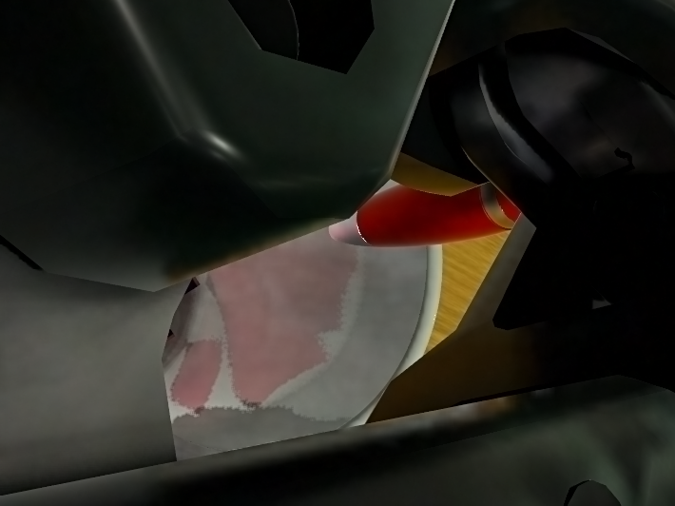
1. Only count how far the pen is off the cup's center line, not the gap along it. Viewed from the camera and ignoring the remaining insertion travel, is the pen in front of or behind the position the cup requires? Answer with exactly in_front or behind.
behind
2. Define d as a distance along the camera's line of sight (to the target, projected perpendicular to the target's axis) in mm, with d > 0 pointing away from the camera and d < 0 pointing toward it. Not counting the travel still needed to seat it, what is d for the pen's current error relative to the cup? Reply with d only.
12
